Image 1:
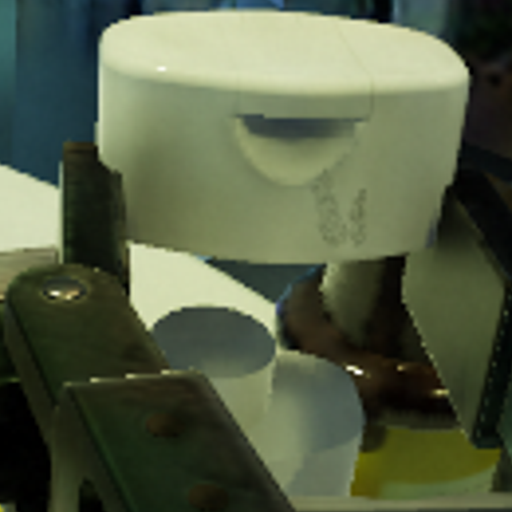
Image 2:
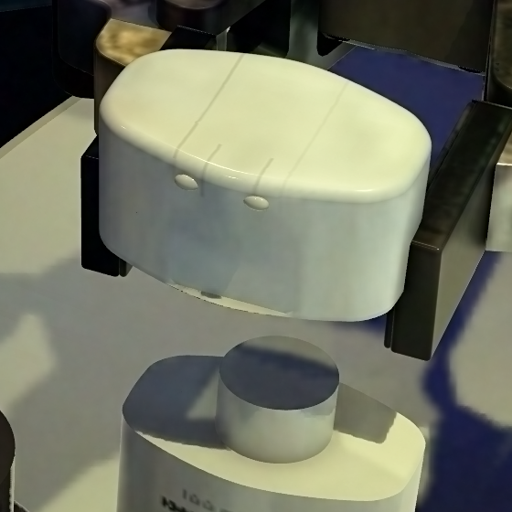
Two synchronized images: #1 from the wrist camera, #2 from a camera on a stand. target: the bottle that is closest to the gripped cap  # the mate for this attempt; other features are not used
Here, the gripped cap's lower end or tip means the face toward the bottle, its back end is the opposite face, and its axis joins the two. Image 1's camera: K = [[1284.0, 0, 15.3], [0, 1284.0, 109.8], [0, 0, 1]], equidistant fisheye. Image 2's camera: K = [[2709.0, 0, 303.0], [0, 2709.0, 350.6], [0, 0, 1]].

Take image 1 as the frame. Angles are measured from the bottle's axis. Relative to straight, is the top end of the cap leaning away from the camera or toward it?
It leans 4 degrees away from the camera.

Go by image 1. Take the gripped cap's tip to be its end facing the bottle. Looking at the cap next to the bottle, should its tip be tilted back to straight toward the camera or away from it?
Its tip should be tilted back away from the camera.

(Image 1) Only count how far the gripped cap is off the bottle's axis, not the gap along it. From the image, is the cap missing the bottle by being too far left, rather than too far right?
No

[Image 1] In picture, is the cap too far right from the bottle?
Yes
